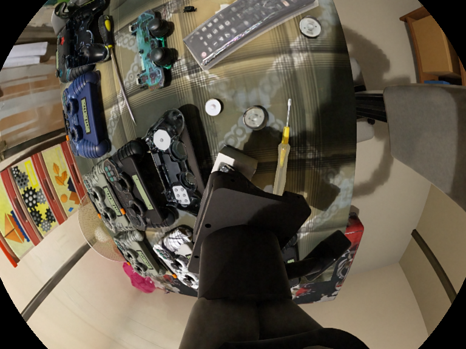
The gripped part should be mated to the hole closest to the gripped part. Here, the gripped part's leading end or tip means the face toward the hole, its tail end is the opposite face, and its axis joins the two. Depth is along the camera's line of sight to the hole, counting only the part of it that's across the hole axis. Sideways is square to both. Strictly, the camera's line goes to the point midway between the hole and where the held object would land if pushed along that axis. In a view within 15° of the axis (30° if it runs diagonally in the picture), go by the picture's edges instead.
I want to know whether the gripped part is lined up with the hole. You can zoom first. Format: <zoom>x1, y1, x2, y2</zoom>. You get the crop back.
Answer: <zoom>190, 130, 290, 230</zoom>
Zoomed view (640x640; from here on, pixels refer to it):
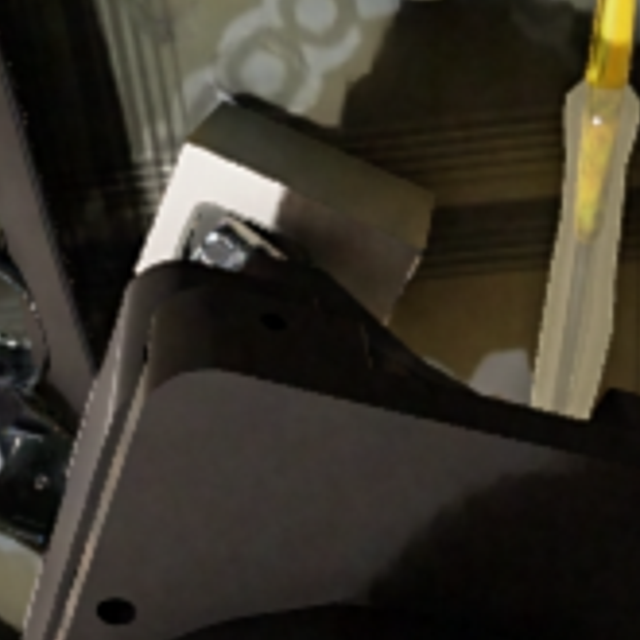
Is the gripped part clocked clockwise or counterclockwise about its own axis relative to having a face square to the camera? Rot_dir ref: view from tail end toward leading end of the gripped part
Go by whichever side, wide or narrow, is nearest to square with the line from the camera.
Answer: Clockwise
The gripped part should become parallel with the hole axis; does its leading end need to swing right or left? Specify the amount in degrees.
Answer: 0°
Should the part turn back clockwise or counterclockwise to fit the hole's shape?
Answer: counterclockwise
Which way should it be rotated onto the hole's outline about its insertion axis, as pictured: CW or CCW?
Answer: CCW
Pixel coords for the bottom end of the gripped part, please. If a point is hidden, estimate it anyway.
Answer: x=250, y=262
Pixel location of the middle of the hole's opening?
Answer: x=242, y=258
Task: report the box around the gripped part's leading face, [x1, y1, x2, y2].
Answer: [198, 215, 302, 306]
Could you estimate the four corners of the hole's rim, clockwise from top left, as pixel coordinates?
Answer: x=202, y=200, x=310, y=249, x=281, y=314, x=175, y=266
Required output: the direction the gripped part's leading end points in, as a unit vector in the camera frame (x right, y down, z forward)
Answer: [0.20, -0.40, 0.89]
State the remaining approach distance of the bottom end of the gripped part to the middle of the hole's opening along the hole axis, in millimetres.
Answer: 0.4 mm
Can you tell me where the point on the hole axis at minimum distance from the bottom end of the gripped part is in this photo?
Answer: x=241, y=258
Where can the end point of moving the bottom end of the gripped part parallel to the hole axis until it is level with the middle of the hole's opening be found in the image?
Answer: x=251, y=261
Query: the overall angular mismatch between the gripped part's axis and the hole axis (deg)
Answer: 0°
